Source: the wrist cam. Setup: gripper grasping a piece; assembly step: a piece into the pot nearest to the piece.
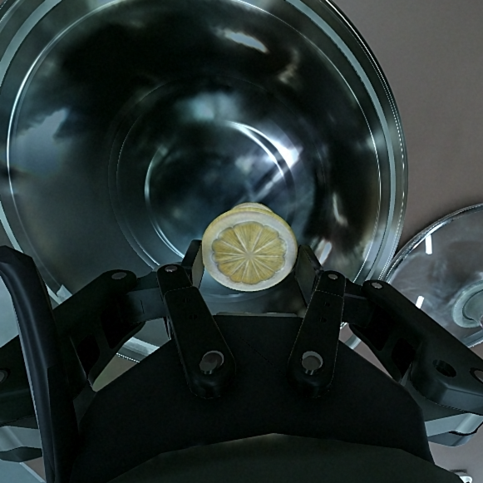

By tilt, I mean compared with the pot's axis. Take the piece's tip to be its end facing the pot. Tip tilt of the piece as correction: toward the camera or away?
As correction, the tip should be tilted 9° away from the camera.
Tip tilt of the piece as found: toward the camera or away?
As found, the tip is tilted 9° toward the camera.
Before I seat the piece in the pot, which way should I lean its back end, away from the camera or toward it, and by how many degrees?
Toward the camera, by 9 degrees.
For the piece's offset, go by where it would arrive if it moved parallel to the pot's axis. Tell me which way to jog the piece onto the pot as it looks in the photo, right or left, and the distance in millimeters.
Left, 27 millimeters
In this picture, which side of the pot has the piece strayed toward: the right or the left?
It has strayed toward the right.
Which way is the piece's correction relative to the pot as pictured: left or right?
Left
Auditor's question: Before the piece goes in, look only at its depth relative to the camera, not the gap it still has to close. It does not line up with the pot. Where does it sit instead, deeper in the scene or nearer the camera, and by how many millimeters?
Deeper in the scene, 5 mm
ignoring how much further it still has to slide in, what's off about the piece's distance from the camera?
it's too far
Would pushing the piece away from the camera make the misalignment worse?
Yes
